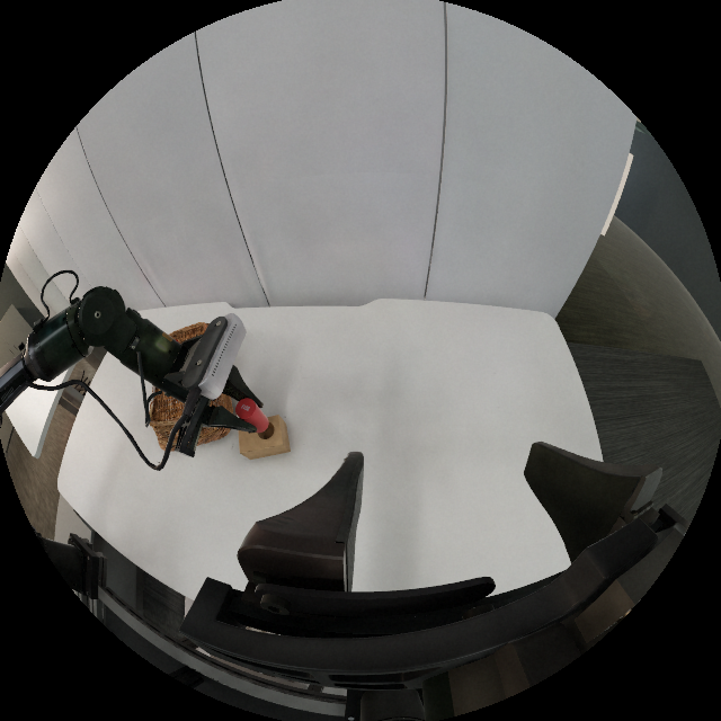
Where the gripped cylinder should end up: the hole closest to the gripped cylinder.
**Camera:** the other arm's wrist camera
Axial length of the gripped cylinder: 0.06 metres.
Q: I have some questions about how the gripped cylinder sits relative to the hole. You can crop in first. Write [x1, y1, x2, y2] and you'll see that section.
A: [200, 370, 320, 490]
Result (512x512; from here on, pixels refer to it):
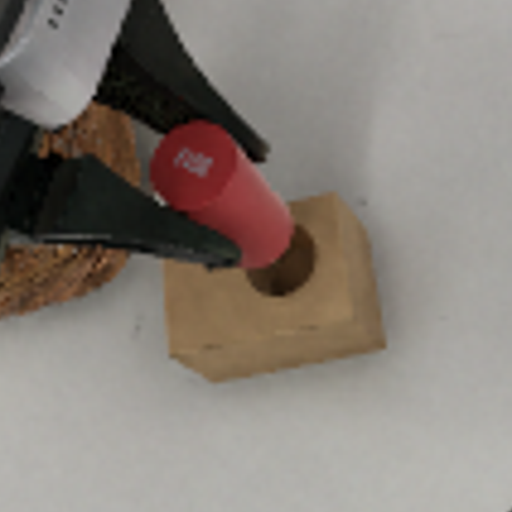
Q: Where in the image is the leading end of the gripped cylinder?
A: [253, 230]
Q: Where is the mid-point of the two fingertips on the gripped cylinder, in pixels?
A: [236, 204]
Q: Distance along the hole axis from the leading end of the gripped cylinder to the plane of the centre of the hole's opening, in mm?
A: Hard to tell at this size: roughly 9 to 52 mm. A closer look would settle it.
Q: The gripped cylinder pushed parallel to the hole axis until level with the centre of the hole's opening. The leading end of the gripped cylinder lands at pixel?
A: [291, 265]
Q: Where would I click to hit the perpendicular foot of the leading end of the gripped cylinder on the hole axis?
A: [242, 222]
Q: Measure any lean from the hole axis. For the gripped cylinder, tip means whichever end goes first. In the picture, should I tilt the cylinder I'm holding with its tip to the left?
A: No
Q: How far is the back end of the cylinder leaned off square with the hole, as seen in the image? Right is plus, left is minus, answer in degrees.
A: 5°
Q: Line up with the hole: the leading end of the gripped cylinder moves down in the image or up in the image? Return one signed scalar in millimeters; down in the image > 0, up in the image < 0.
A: -2.6
